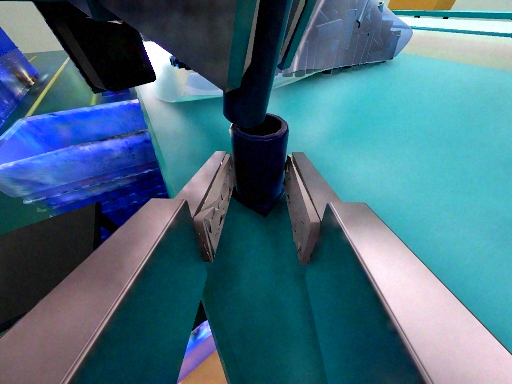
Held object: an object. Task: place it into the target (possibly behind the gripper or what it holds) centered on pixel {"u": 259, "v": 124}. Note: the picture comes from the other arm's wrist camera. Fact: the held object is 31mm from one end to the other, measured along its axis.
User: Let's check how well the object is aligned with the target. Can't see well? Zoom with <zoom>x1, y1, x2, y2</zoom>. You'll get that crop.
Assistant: <zoom>190, 20, 330, 160</zoom>
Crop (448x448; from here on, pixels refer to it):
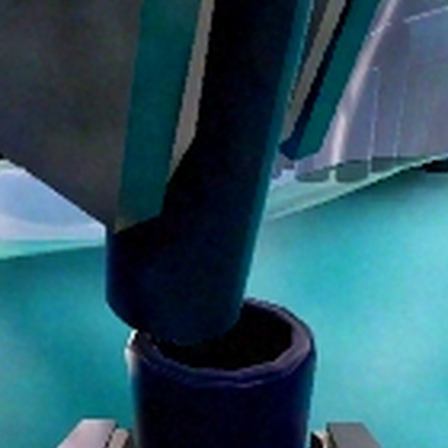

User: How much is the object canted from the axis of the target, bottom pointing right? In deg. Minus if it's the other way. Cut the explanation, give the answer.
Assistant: -10

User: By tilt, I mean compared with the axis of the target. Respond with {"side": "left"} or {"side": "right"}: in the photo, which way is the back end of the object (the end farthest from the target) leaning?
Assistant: {"side": "right"}

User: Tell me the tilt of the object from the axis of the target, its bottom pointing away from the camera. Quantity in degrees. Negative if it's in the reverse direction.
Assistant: 7

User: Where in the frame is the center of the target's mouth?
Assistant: [222, 333]

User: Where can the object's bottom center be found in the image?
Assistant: [172, 304]

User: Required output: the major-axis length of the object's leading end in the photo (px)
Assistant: 136

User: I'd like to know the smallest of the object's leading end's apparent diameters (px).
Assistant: 76

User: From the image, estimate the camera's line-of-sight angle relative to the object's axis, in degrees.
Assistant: 59

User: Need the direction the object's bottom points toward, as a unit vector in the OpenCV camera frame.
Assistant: [-0.17, 0.56, 0.81]

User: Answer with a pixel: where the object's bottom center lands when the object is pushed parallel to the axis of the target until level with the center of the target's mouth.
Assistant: [174, 338]
